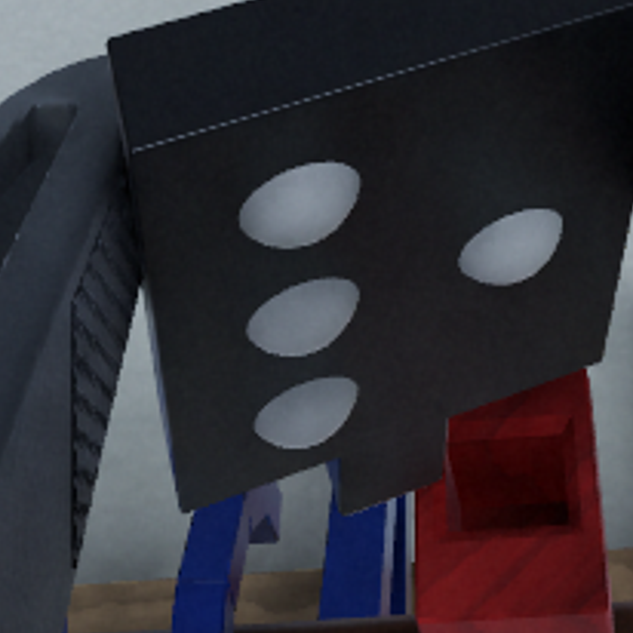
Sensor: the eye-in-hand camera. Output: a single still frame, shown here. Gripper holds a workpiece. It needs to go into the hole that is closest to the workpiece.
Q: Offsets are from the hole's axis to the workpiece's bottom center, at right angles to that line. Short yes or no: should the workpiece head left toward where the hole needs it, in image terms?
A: No

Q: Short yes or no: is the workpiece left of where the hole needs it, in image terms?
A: Yes

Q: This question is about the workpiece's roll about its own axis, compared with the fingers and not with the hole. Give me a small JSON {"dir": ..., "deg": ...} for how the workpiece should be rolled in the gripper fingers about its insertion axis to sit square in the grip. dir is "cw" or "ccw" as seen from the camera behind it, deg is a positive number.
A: {"dir": "cw", "deg": 19.1}

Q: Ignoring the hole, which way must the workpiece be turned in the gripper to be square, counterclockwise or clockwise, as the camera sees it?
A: It must be turned clockwise in the gripper.

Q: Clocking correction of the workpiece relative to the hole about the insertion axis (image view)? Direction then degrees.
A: CW 18.4 deg

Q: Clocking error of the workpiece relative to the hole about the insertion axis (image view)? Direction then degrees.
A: CCW 18.4 deg
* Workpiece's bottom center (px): (382, 479)
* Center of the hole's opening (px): (504, 477)
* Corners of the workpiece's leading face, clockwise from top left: (329, 467), (417, 435), (435, 490), (344, 525)
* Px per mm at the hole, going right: 13.2
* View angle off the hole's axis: 20.8 deg
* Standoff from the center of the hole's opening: 4.2 mm
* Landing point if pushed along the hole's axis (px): (389, 501)
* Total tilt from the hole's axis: 8.2 deg
